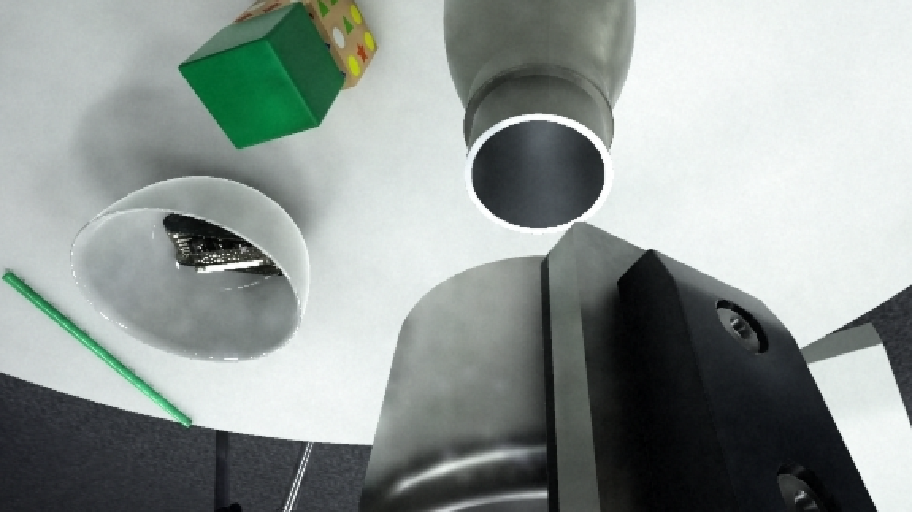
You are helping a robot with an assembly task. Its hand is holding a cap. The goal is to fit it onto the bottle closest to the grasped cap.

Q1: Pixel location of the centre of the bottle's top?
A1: (538, 178)

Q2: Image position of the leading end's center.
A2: (543, 351)

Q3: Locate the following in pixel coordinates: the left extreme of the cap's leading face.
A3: (401, 351)

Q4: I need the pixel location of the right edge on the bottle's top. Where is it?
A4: (613, 178)

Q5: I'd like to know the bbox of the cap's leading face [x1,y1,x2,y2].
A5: [400, 247, 689, 430]

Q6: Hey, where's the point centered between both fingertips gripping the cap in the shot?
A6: (530, 364)

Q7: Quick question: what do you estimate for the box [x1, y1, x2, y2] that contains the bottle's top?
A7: [464, 113, 612, 233]

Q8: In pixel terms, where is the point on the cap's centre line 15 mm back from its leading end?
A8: (546, 460)

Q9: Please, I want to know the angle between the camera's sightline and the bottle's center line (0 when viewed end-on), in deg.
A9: 37°

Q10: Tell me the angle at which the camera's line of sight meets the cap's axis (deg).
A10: 53°

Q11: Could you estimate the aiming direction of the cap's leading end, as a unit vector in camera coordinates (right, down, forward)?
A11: [0.02, -0.58, 0.81]

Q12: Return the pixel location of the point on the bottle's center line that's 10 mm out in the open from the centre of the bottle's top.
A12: (538, 207)

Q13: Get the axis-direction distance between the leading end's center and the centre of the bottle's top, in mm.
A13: 51 mm

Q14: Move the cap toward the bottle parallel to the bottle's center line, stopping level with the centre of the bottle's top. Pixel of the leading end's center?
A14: (542, 147)

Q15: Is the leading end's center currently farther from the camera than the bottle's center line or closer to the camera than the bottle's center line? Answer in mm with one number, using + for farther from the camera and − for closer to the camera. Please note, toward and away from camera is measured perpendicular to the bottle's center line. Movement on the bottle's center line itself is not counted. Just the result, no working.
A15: -8

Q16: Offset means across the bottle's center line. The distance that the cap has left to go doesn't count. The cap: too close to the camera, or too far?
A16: Too close

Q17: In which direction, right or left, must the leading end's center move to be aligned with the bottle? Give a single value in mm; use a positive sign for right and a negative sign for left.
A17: -1
